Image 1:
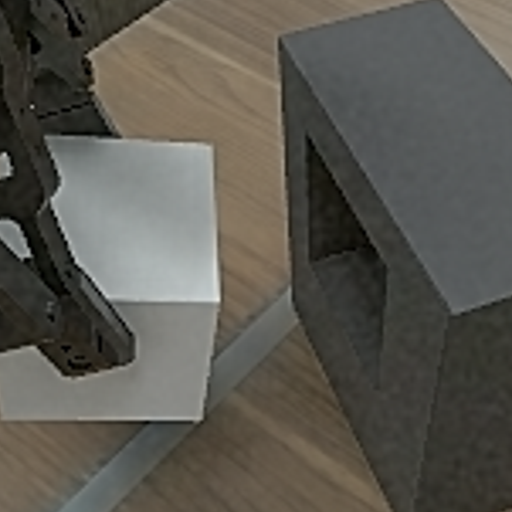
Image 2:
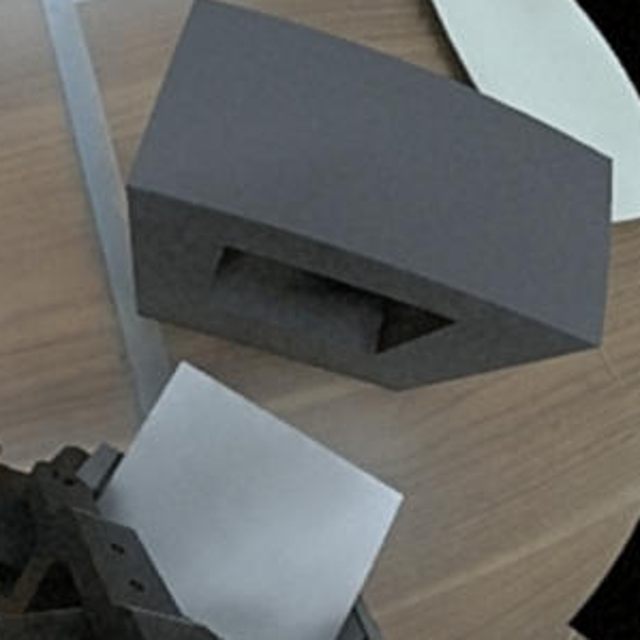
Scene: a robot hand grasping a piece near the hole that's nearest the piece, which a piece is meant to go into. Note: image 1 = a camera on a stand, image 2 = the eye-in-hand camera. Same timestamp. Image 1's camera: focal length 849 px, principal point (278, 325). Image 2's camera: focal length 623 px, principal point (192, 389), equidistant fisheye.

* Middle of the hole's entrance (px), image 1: (342, 265)
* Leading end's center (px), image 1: (206, 285)
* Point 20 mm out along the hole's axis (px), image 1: (287, 282)
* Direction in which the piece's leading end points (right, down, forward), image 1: [0.99, 0.03, 0.17]
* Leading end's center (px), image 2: (259, 450)
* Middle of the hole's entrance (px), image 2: (315, 309)
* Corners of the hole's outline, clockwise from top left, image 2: (225, 244), (459, 321), (374, 355), (202, 303)
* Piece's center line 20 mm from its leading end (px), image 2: (227, 510)
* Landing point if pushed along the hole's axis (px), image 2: (298, 301)
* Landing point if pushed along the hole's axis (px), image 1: (335, 246)

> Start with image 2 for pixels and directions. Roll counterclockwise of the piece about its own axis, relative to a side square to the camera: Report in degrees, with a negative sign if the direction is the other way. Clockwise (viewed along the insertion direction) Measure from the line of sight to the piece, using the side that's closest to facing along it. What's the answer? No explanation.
-11

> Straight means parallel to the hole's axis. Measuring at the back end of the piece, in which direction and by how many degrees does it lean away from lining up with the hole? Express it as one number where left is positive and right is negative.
+12°

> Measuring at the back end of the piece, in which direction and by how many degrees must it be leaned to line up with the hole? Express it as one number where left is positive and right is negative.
-12°

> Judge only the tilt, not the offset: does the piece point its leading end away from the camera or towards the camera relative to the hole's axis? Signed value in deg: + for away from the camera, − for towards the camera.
+14

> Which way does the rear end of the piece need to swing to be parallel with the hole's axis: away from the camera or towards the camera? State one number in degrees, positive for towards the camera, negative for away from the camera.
-14

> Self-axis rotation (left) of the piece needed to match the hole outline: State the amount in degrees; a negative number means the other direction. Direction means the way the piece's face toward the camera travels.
+3

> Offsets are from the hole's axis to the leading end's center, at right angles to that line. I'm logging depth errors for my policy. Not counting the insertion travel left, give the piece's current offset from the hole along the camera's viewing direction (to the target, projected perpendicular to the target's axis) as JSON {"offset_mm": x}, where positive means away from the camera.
{"offset_mm": -4.3}
